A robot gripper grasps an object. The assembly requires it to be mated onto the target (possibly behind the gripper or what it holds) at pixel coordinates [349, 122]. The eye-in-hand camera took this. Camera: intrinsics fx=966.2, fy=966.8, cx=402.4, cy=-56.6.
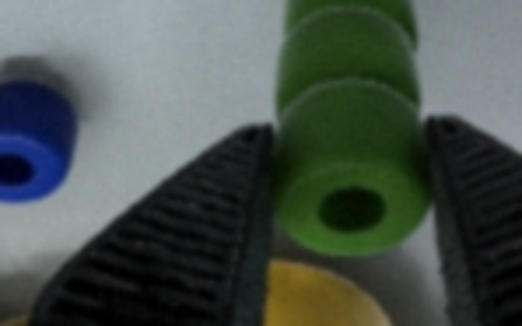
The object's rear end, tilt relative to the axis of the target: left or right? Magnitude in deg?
Left, 1.0°
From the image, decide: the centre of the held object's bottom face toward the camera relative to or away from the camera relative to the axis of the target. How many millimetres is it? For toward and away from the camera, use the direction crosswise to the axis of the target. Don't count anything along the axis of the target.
Toward, 0.2 mm
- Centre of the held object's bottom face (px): (350, 128)
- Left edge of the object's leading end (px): (277, 132)
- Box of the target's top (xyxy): [279, 71, 418, 170]
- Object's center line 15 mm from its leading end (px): (352, 191)
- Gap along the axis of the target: 1.6 mm
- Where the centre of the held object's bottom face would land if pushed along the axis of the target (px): (349, 121)
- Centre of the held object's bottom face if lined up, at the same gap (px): (349, 128)
